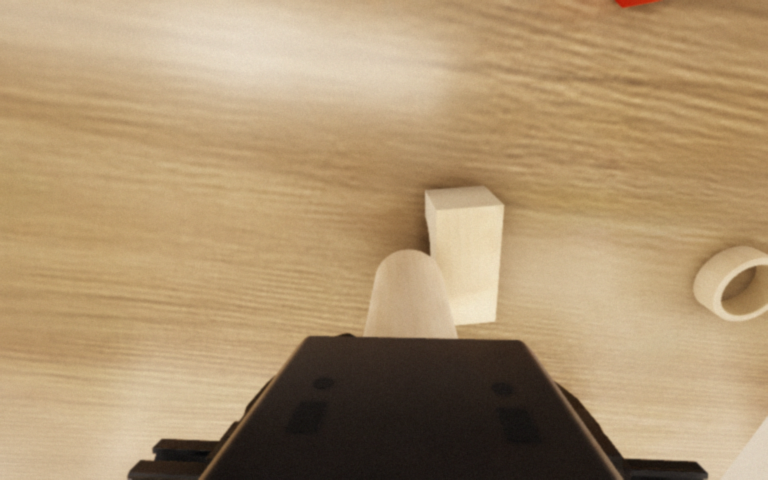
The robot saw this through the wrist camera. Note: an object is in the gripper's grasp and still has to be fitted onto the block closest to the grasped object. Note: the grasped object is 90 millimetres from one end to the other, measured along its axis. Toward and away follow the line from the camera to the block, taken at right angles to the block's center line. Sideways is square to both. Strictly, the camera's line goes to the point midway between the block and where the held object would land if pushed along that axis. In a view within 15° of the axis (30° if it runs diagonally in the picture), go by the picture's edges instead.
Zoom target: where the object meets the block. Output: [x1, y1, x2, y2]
[190, 110, 560, 480]
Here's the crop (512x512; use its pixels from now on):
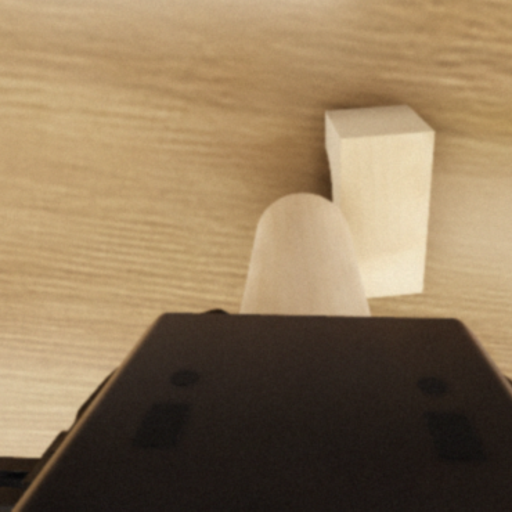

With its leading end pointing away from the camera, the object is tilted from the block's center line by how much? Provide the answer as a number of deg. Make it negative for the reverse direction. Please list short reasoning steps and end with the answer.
Leading end at (302, 236)
30 mm back along its center line: (303, 278)
If it were straight, that would be at (316, 292)
The difference has a component of 16.8 px towards the camera
At about 3.06 px/mm, that's 16.8 / 3.06 = 5.5 mm
Its tail end leans asin(5.5 / 30) = 11° that way, so its leading end points away from the camera
So: 11

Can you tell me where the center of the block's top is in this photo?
(385, 221)

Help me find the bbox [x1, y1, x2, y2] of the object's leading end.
[256, 192, 349, 278]

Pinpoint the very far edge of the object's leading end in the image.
(318, 276)

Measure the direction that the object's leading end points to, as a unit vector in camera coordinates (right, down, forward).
[0.05, -0.28, 0.96]

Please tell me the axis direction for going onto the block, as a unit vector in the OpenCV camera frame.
[-0.07, -0.42, 0.91]

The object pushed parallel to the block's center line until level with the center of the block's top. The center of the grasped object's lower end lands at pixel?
(300, 227)

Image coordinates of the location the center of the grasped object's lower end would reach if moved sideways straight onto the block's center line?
(389, 229)
